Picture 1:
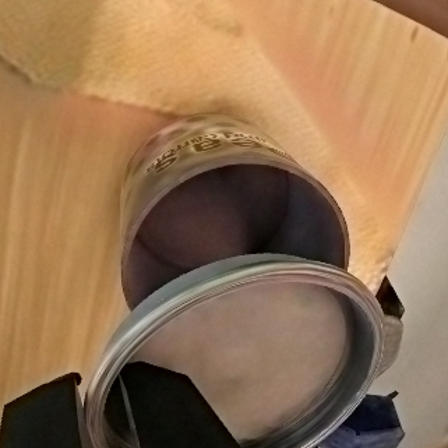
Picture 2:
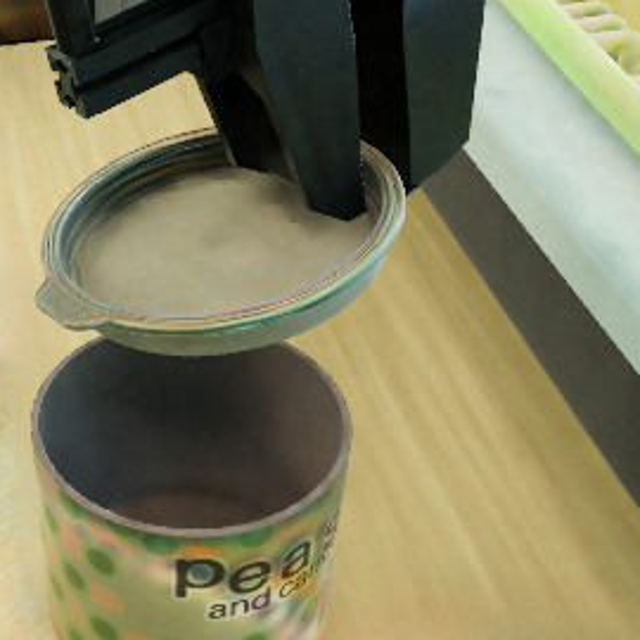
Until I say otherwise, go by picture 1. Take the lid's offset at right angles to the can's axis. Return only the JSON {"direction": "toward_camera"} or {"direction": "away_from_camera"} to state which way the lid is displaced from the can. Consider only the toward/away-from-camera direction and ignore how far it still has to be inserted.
{"direction": "away_from_camera"}
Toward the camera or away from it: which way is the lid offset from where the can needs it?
Away
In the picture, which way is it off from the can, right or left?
left
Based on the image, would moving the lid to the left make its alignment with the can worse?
Yes
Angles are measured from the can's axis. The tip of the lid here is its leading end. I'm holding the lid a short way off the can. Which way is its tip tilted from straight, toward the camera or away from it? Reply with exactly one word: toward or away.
toward
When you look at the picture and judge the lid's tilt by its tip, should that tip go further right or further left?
The tip should go further right.
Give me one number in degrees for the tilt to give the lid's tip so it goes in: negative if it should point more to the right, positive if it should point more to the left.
-7°
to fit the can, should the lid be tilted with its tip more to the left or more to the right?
right
